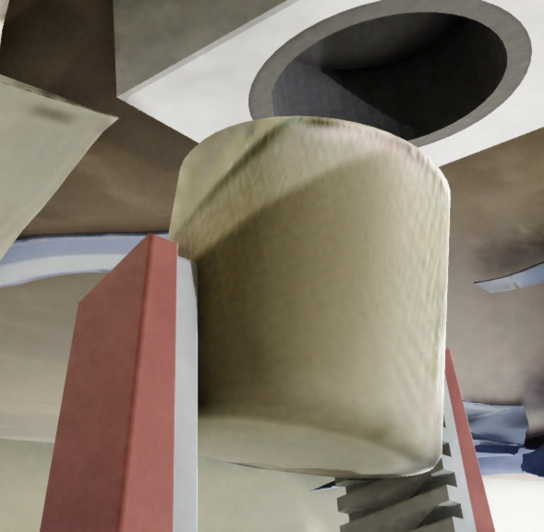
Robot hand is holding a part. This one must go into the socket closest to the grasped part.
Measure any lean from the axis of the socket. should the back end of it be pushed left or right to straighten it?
right
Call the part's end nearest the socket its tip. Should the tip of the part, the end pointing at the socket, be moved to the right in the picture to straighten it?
No
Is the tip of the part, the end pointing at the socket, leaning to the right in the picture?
Yes
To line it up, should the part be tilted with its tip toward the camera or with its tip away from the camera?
Tilt it 4° with its tip toward the camera.
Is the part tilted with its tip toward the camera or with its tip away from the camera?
It's tilted 4° with its tip away from the camera.
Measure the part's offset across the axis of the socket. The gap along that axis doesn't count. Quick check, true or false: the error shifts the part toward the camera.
True
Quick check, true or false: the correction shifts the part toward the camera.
False
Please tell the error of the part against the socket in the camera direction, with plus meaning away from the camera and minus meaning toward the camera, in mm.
-14.9 mm
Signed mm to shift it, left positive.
-13.4 mm
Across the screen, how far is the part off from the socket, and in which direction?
13.4 mm to the left
